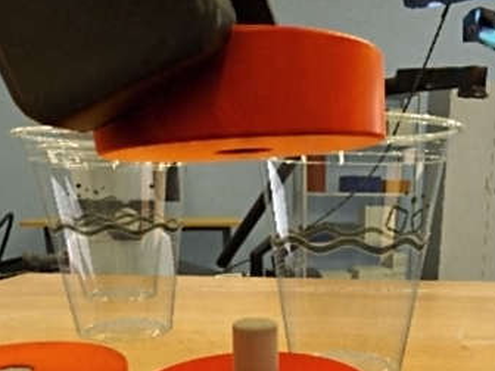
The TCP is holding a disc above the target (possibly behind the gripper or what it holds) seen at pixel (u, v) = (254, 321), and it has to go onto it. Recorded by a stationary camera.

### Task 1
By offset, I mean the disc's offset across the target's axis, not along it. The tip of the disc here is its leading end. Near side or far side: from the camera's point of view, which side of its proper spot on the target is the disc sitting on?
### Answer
Near side

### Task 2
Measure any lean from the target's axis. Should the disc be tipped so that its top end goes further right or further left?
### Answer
right

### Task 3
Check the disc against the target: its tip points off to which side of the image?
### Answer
Right

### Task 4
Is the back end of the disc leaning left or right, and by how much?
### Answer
Left, 5°

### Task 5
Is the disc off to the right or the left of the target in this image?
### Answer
The left
